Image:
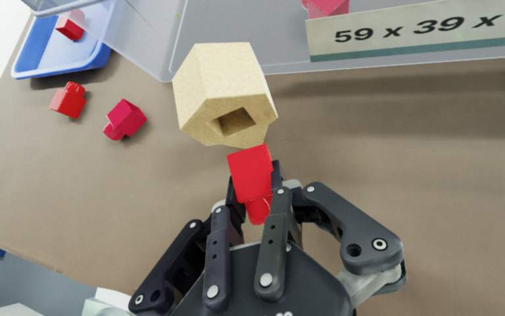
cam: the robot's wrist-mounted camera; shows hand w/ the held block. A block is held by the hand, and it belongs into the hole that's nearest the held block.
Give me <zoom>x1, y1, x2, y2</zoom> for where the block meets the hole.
<zoom>150, 60, 330, 240</zoom>
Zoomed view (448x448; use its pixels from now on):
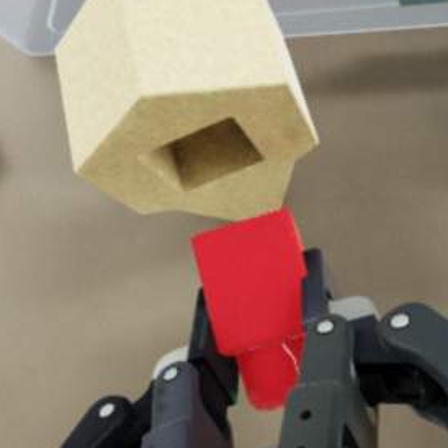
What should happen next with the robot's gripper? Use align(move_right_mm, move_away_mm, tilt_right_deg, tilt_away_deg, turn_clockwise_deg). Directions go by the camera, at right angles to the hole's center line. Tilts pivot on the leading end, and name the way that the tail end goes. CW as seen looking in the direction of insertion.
align(-7.8, 1.3, 0, -7, -7)
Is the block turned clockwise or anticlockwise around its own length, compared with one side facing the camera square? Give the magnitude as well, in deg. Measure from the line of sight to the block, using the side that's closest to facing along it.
7° anticlockwise
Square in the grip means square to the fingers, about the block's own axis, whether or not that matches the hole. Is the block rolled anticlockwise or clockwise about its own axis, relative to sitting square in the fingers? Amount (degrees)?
7° clockwise
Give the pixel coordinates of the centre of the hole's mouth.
(204, 158)
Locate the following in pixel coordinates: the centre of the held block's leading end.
(247, 232)
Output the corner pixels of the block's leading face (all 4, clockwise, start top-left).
(189, 236), (287, 206), (298, 229), (214, 254)
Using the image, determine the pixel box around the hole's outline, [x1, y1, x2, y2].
[135, 115, 265, 193]
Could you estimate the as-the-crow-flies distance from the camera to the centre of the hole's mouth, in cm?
20.6 cm
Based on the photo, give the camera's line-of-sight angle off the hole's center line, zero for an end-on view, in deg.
60
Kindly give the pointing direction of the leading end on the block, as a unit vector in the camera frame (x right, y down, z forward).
[-0.25, -0.94, 0.24]
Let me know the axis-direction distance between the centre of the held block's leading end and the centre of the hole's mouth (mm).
32.0
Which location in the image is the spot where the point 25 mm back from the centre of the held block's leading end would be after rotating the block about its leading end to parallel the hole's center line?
(266, 303)
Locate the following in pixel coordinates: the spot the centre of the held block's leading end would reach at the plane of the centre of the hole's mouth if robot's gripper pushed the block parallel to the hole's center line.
(225, 151)
